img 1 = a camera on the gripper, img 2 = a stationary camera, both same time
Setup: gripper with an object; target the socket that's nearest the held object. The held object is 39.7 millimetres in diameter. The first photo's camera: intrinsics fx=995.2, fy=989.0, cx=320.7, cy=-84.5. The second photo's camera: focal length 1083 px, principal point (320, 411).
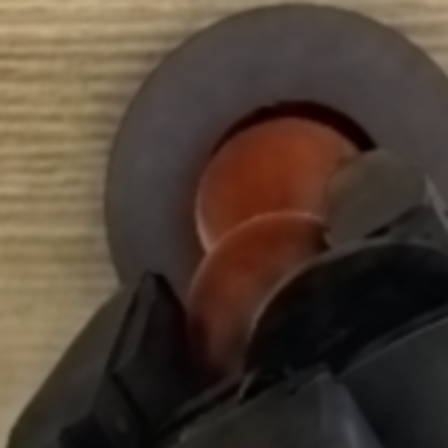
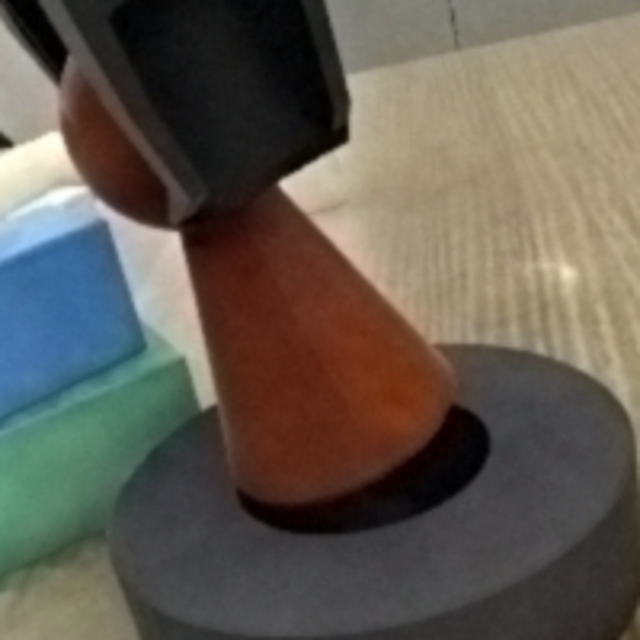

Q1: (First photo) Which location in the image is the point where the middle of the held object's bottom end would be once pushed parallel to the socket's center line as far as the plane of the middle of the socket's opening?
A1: (291, 205)

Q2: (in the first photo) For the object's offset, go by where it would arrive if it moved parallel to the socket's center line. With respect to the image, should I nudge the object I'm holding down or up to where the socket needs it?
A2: up

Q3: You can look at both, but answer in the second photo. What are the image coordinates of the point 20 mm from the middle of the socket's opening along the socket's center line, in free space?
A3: (336, 350)

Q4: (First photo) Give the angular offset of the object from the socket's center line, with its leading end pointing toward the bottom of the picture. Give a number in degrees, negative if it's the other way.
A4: -11.8

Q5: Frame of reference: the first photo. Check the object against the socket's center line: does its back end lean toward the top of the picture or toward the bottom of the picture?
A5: down

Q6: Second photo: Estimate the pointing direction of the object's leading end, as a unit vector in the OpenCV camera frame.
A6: [0.42, 0.77, 0.47]

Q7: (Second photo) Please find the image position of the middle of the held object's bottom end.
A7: (344, 426)

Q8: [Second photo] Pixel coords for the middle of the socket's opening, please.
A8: (361, 459)

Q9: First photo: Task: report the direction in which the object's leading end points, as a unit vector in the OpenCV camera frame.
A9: [-0.03, -0.01, 1.00]

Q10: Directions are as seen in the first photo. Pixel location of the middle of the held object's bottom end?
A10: (288, 207)

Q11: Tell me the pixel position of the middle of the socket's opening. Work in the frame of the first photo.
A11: (295, 196)

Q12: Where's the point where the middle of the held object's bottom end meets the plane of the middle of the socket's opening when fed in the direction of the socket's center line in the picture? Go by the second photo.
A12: (351, 457)

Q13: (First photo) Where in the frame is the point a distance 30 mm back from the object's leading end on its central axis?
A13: (287, 256)

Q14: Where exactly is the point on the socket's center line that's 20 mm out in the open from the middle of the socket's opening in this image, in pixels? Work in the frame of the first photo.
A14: (285, 205)

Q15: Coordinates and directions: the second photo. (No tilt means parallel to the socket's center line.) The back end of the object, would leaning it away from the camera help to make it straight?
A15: Yes

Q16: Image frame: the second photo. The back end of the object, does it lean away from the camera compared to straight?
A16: No
